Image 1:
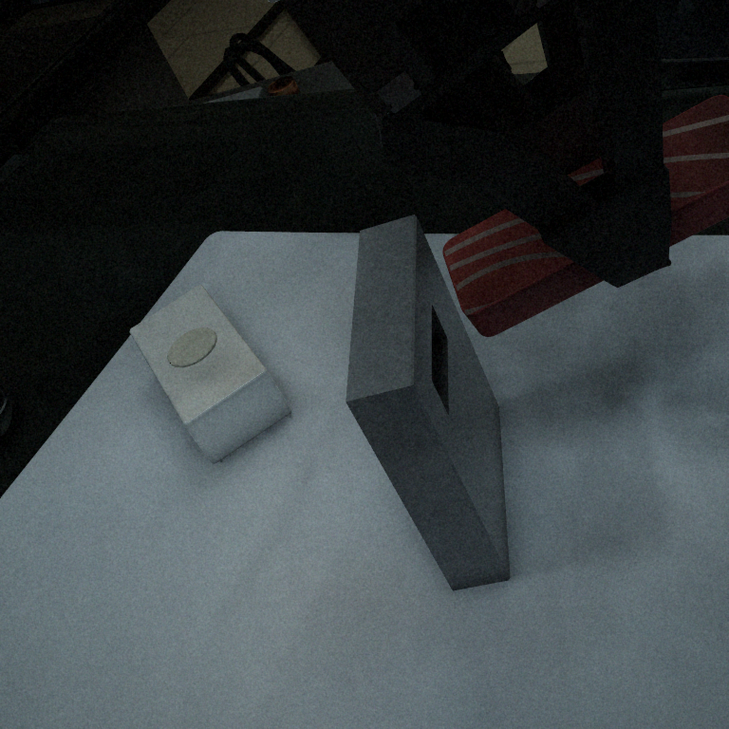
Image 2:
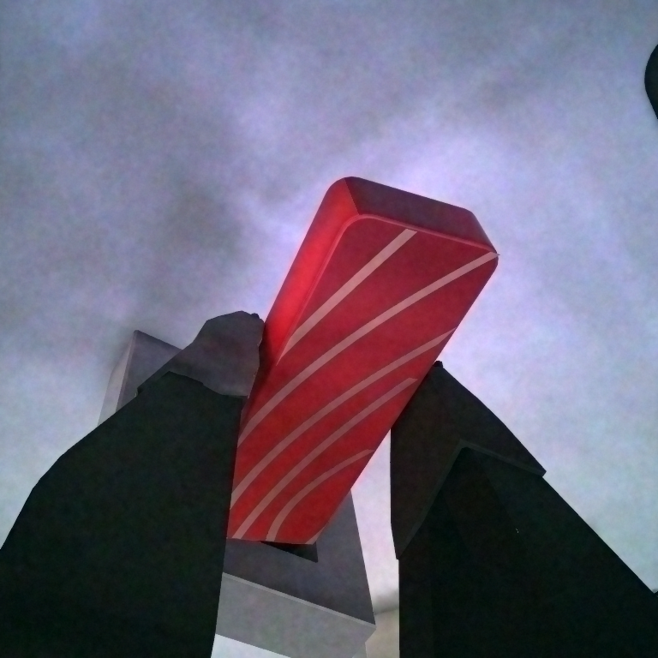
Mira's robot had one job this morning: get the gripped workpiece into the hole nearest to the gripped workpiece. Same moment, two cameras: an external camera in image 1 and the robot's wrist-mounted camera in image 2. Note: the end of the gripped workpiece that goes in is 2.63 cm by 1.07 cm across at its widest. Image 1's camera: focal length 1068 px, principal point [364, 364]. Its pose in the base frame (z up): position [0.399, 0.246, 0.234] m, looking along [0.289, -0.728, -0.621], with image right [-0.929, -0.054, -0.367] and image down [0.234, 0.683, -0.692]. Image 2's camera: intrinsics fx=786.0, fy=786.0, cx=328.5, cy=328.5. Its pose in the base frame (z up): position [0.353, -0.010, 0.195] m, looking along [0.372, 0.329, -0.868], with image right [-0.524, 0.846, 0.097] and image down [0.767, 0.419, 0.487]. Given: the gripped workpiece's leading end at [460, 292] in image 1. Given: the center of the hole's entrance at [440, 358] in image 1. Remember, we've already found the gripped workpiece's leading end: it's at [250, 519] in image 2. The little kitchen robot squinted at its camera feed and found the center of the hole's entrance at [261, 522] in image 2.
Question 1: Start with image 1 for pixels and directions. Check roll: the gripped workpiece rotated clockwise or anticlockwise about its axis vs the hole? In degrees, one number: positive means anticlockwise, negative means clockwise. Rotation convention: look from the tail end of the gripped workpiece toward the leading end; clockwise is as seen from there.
10
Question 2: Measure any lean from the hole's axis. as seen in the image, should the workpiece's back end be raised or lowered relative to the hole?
it should be lowered.
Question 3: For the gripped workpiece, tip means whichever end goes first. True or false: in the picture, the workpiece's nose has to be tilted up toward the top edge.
True
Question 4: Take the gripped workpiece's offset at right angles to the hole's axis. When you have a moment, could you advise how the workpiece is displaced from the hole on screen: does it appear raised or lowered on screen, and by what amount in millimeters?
Raised, 14.3 mm
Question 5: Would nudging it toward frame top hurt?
Yes
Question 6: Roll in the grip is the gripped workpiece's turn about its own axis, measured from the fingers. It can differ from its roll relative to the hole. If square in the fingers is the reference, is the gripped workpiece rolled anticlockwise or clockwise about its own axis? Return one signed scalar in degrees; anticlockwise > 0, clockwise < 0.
11
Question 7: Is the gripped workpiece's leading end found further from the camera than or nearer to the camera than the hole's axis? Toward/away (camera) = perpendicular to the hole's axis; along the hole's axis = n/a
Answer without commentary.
Nearer
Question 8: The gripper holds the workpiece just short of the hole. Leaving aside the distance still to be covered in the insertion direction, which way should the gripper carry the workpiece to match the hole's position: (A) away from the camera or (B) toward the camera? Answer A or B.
A
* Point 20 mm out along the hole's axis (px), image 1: [518, 338]
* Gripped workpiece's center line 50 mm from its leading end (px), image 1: [650, 192]
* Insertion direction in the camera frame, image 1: [-0.93, 0.24, 0.28]
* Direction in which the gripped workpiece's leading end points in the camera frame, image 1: [-0.86, 0.44, 0.27]
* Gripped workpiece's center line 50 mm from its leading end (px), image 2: [353, 336]
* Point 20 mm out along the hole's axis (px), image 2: [307, 457]
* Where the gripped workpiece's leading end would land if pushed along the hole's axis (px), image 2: [228, 550]
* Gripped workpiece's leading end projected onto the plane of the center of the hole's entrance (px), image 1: [424, 302]
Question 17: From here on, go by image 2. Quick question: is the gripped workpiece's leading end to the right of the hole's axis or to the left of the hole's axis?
Left
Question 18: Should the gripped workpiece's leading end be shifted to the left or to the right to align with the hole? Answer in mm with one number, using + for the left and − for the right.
-2.3
